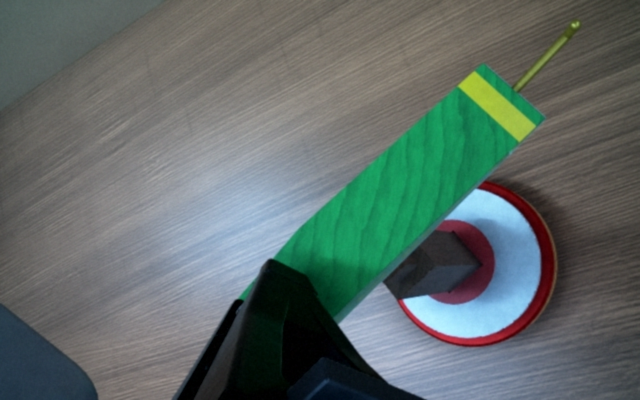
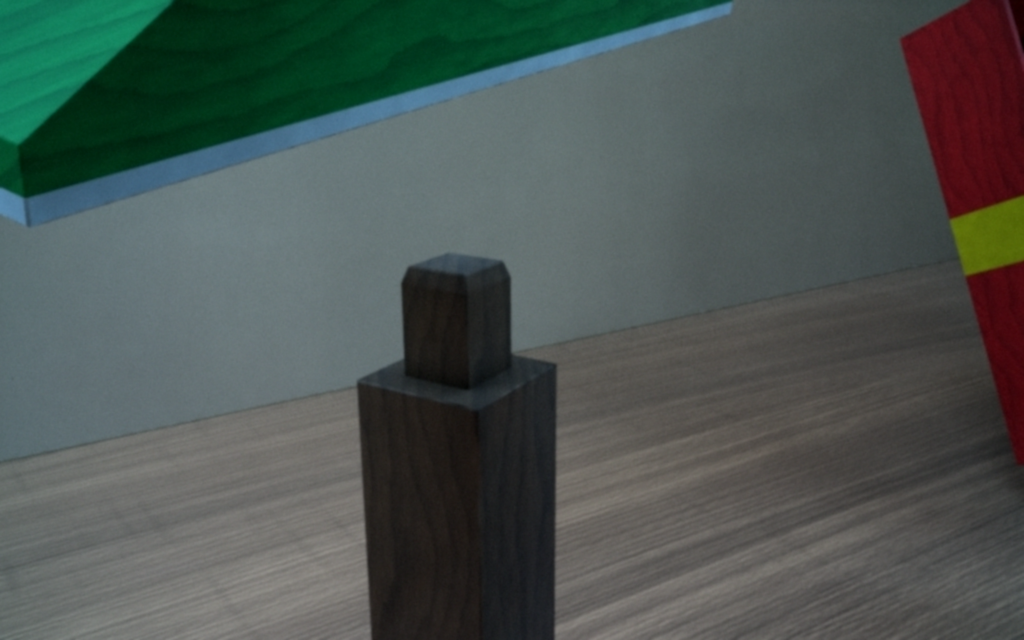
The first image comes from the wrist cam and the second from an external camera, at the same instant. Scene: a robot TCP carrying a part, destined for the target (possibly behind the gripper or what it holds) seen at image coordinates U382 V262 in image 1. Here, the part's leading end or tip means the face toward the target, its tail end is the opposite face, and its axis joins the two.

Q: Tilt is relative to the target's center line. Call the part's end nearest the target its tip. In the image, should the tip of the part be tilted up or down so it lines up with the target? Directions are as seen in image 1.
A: down
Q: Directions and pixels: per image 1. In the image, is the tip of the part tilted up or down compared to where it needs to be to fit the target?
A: up
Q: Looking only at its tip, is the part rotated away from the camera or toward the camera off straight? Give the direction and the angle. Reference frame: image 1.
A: Away from the camera, 3°
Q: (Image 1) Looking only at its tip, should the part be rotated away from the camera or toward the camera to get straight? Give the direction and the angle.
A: Toward the camera, 3°
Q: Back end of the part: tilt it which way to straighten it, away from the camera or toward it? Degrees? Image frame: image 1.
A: Away from the camera, 3°
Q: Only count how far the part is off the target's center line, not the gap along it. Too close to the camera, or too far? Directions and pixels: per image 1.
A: Too close.
